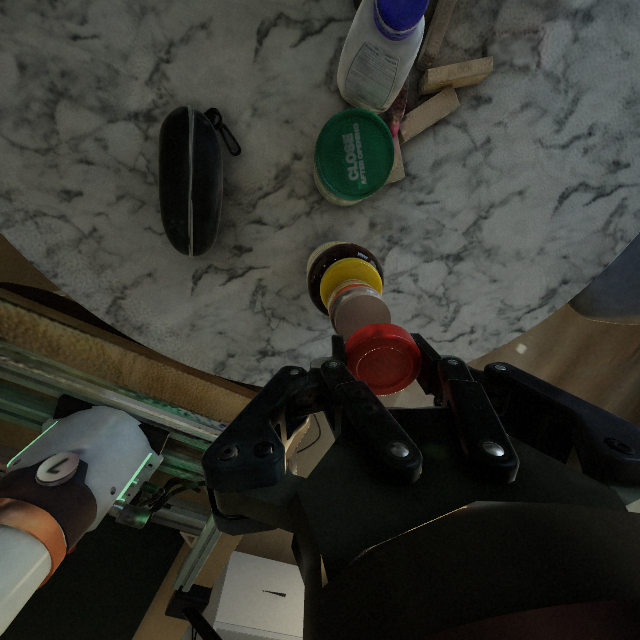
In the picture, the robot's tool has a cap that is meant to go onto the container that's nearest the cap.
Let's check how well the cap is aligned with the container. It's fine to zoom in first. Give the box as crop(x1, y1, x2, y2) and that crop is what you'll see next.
crop(290, 240, 440, 390)
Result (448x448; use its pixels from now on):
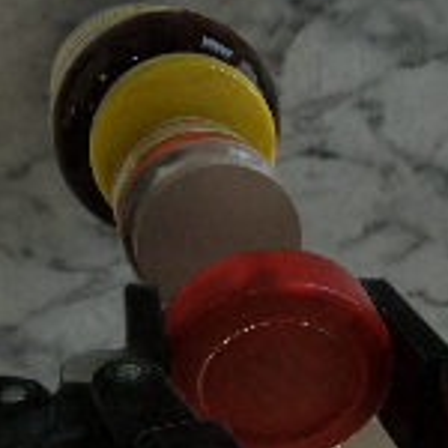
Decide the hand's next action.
Swing the cap's tail end 4° right and 13° up in the image, pivoting on its leading end. Shift the cap 2.5 mm left and 9.4 mm up in the image. Then push it straight on.
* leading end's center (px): (264, 340)
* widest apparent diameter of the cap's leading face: 221 px
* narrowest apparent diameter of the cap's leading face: 170 px
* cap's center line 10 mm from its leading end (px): (273, 372)
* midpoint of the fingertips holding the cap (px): (249, 317)
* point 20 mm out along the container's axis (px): (239, 274)
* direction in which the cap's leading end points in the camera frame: [0.02, -0.51, 0.86]
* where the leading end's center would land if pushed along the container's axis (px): (228, 282)
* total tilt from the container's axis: 13°
